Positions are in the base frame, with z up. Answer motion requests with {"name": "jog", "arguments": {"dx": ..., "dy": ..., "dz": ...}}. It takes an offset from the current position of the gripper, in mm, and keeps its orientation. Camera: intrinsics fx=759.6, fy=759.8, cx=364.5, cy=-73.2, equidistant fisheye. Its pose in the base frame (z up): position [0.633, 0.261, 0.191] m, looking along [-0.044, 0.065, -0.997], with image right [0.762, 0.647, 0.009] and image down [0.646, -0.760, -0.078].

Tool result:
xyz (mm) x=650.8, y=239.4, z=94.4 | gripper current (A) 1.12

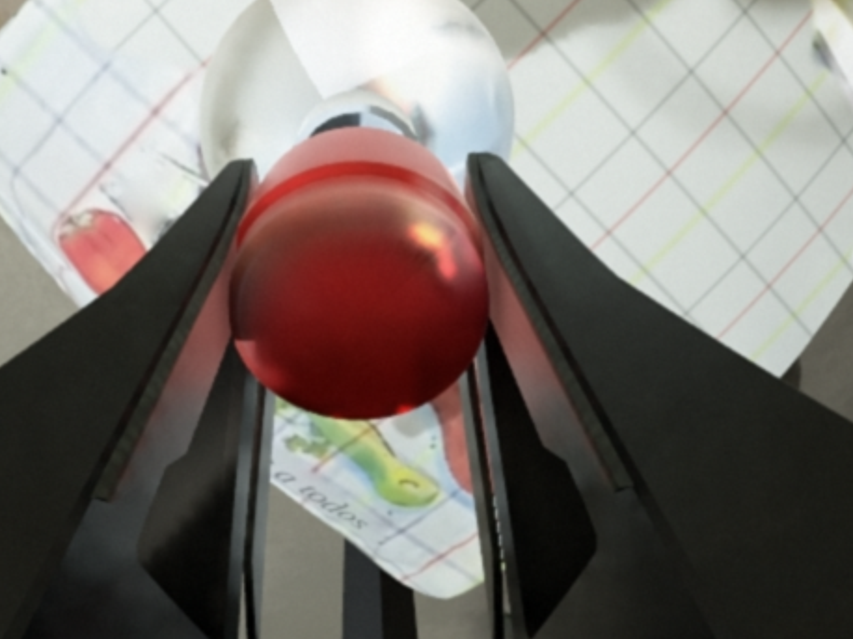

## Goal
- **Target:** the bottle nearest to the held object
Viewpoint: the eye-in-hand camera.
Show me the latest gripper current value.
1.12 A

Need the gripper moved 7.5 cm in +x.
{"name": "jog", "arguments": {"dx": 75.0, "dy": 0.0, "dz": 0.0}}

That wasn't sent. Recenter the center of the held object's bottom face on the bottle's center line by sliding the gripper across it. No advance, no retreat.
{"name": "jog", "arguments": {"dx": -1.3, "dy": 1.0, "dz": 0.0}}
